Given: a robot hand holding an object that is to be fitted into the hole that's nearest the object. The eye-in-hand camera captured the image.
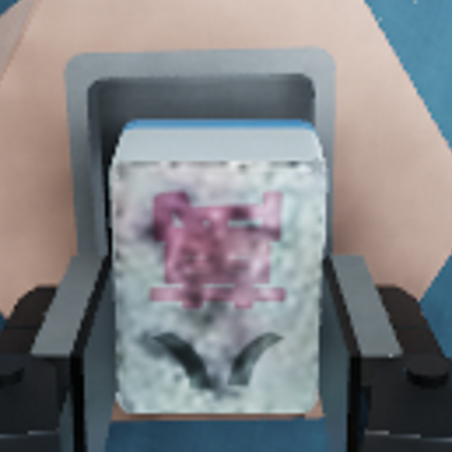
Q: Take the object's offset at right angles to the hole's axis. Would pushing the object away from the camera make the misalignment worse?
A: Yes

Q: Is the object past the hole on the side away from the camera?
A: Yes

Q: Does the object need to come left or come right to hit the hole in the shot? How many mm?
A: Left, 3 mm

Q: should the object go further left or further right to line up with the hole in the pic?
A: further left

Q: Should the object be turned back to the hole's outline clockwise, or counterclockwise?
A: counterclockwise

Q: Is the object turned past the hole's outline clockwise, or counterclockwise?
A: clockwise
